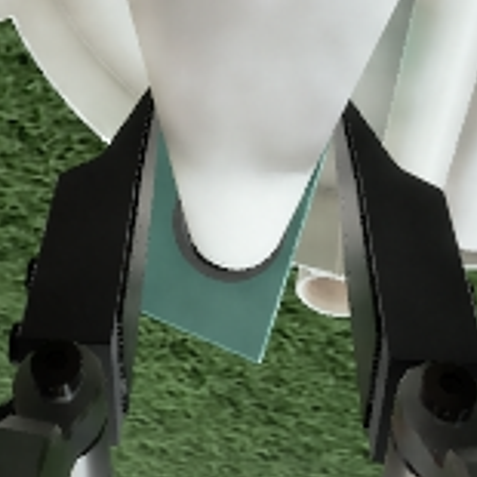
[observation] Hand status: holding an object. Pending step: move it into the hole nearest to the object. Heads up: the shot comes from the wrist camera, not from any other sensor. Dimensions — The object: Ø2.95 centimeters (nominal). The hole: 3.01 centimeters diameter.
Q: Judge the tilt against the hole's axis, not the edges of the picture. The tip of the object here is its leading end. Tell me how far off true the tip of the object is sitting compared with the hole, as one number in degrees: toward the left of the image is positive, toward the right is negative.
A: 3.2°
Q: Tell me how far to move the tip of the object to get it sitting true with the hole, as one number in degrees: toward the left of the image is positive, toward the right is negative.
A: -3.2°
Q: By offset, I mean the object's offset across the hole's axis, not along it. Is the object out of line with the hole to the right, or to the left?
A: right
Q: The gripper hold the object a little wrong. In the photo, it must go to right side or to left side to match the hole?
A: Left side
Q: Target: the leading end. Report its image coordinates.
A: [235, 217]
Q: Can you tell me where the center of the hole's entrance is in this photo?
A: [229, 220]
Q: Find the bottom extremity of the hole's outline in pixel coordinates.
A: [231, 271]
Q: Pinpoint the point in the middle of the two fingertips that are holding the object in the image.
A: [246, 79]
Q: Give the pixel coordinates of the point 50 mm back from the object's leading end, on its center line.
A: [237, 190]
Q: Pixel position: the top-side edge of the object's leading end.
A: [233, 168]
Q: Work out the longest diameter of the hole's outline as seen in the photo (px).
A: 100 px
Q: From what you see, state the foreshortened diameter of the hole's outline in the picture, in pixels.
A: 95 px
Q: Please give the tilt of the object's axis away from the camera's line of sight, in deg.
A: 7.6°
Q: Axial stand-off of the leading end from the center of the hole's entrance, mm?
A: Can't tell exactly when looking along the axis: roughly 0 to 21 mm. A look from the side would settle it.
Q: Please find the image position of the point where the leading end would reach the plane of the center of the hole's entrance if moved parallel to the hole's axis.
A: [236, 221]
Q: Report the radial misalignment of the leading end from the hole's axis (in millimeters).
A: 2 mm
